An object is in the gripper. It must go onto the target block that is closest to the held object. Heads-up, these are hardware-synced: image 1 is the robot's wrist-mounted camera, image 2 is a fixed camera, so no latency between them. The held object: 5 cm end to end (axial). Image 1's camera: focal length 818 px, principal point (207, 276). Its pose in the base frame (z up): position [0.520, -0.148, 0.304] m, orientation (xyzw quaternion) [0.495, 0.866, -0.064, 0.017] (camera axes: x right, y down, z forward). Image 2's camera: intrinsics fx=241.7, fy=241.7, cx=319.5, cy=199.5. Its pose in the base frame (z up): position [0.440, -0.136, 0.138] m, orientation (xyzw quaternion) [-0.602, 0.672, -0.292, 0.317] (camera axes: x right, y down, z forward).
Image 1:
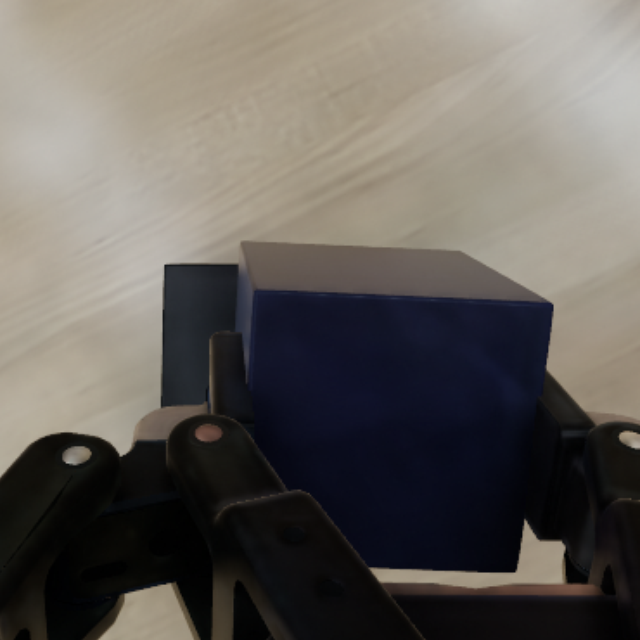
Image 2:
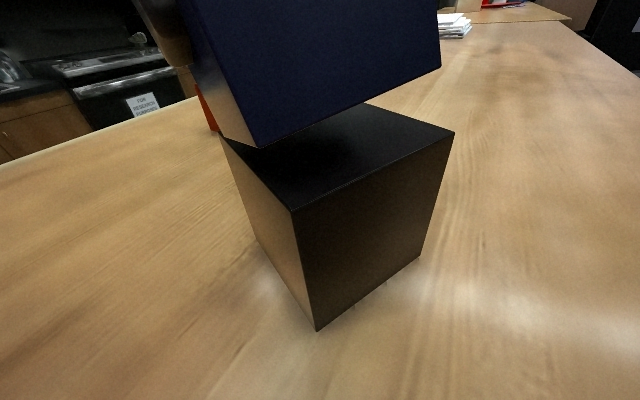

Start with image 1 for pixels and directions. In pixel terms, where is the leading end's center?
(341, 351)
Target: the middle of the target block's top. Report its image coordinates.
(293, 396)
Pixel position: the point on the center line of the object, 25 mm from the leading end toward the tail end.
(362, 388)
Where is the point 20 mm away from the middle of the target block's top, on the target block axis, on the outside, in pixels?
(294, 400)
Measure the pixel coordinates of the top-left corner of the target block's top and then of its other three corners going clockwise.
(161, 262), (429, 262), (433, 538), (157, 529)
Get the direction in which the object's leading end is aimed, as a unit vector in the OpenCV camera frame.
[0.00, -0.21, 0.98]
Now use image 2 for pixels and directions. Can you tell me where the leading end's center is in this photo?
(313, 109)
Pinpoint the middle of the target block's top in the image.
(324, 130)
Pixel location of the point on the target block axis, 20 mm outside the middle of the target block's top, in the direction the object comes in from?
(321, 72)
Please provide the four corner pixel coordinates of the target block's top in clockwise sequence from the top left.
(214, 130), (340, 94), (458, 131), (290, 212)
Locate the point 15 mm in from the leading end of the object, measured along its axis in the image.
(295, 53)
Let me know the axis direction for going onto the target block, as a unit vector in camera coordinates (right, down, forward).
[0.07, 0.77, 0.63]
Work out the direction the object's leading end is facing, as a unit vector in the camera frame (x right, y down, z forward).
[0.32, 0.84, 0.43]
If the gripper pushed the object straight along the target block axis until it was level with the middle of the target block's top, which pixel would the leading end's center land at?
(317, 149)
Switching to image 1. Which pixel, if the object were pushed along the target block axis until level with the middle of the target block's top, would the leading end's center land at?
(338, 351)
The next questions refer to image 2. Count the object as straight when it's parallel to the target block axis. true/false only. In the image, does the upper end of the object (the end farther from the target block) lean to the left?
true
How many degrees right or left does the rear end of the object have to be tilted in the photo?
14.0° right.
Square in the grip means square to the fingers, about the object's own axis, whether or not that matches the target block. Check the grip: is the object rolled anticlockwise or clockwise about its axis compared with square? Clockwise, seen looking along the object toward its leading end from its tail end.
clockwise
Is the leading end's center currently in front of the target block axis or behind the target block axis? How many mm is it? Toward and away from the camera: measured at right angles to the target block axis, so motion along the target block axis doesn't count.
15.2 mm in front
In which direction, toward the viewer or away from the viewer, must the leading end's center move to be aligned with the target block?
away
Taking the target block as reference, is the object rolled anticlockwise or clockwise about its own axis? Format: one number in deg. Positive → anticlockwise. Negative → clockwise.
-2.7
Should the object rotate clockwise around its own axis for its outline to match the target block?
no
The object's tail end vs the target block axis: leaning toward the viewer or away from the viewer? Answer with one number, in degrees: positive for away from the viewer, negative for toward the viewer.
12.0
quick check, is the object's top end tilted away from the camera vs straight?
yes
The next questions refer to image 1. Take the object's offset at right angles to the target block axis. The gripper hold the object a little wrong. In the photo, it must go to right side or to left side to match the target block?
Left side
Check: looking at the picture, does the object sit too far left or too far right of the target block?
Too far right
